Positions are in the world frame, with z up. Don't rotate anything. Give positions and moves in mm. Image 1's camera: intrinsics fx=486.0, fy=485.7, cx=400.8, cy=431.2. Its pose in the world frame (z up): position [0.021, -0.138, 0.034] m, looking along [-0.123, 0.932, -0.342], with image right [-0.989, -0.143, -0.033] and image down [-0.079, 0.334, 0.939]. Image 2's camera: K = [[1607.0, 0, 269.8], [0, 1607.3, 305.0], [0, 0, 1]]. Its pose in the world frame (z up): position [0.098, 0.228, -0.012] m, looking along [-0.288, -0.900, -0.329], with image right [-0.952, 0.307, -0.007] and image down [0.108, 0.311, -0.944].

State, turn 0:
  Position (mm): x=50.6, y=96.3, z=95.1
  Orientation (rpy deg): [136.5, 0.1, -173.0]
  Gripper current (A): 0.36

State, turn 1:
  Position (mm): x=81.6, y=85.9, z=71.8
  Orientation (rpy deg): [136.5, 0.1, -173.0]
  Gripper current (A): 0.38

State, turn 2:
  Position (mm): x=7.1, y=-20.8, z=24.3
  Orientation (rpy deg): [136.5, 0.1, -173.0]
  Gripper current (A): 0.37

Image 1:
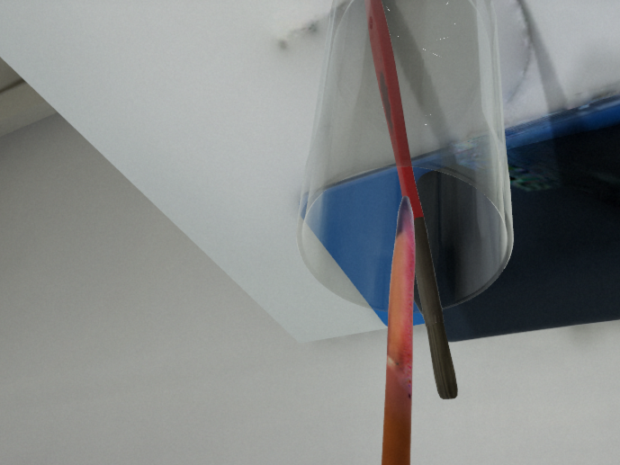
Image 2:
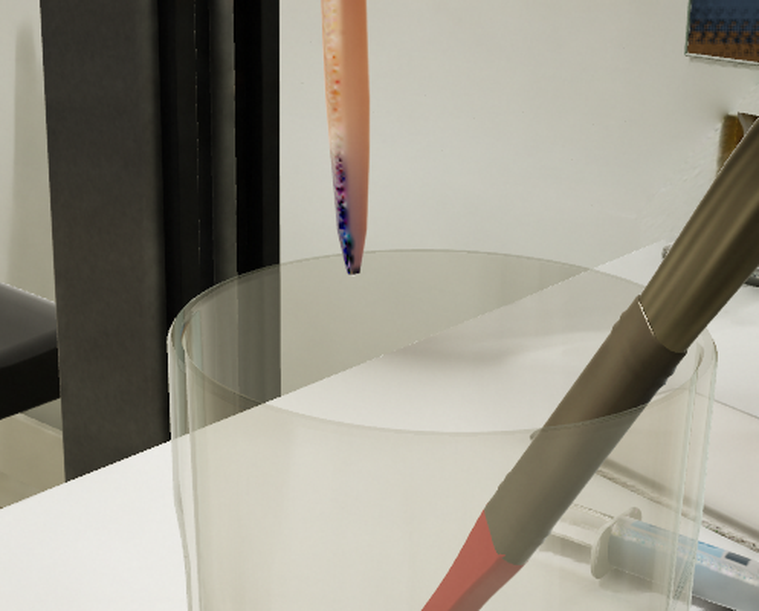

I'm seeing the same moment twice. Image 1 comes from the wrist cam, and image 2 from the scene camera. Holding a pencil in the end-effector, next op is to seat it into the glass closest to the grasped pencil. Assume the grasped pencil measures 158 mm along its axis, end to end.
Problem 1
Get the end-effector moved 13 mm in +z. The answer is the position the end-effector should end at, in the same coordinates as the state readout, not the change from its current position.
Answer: x=7.1, y=-20.8, z=37.3

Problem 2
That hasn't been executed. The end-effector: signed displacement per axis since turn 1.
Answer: x=-74.5, y=-106.7, z=-47.5

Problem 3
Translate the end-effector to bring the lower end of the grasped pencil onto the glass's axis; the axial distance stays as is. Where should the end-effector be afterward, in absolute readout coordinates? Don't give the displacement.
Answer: x=3.5, y=6.7, z=24.3

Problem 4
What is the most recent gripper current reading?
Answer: 0.37 A
